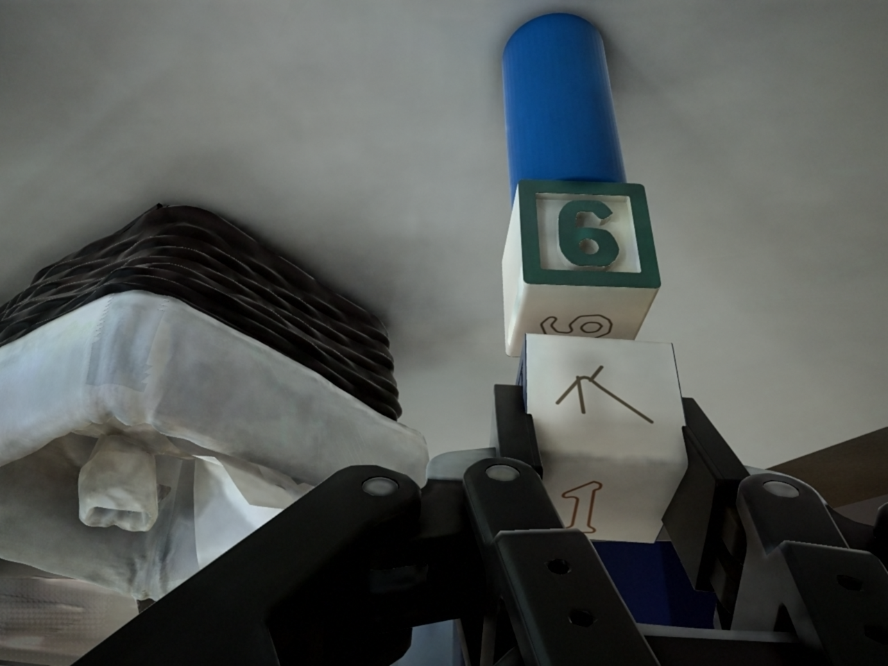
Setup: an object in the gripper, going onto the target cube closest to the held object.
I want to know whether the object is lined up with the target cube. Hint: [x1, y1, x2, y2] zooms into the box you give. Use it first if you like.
[420, 180, 800, 560]
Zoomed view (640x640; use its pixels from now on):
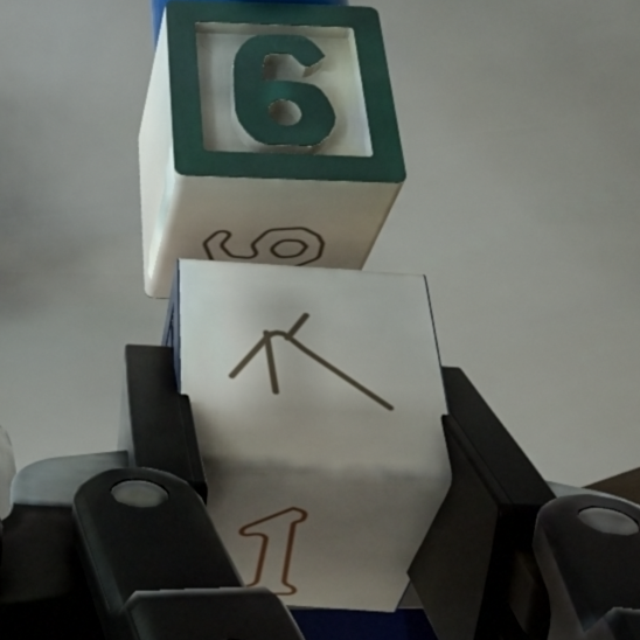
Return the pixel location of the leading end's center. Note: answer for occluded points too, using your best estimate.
(279, 339)
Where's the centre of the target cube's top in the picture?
(268, 245)
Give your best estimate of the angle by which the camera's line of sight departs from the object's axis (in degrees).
51°
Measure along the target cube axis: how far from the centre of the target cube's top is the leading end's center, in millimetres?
13.6 mm
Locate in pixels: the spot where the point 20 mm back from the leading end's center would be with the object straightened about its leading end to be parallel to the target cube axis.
(294, 483)
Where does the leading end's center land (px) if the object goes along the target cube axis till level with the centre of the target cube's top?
(270, 251)
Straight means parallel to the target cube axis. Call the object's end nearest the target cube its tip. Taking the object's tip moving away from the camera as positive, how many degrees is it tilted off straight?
11°
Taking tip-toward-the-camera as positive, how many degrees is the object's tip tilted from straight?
-11 degrees
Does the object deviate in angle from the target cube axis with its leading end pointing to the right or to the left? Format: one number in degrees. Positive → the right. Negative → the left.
0
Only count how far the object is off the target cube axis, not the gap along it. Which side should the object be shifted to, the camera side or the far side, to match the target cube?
The camera side, 1.6 mm.
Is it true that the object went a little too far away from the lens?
Yes
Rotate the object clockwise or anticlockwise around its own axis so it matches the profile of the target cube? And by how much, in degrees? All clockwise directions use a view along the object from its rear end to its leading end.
Clockwise, 1°
